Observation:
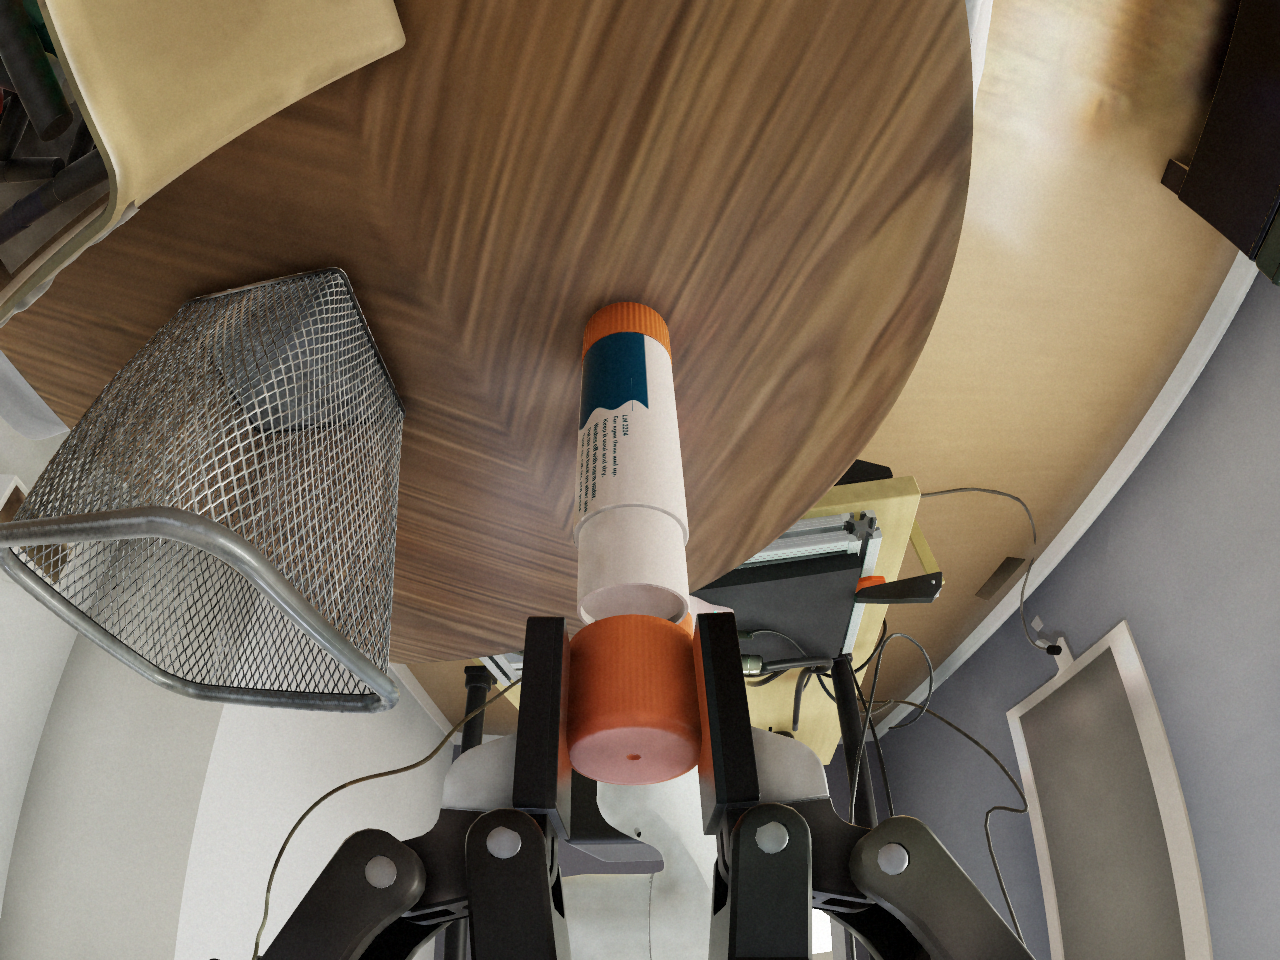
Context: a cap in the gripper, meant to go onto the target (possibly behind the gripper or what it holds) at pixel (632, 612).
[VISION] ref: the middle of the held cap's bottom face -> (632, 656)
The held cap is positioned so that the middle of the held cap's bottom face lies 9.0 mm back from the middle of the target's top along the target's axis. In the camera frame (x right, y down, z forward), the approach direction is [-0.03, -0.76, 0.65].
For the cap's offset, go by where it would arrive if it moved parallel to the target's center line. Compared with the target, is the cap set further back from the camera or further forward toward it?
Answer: Further back
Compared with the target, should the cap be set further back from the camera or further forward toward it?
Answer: Further forward
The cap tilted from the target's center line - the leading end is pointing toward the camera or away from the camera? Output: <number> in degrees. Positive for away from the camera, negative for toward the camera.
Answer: 14
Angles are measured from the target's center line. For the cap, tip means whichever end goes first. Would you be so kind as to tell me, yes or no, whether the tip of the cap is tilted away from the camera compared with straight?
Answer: Yes
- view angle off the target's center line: 62°
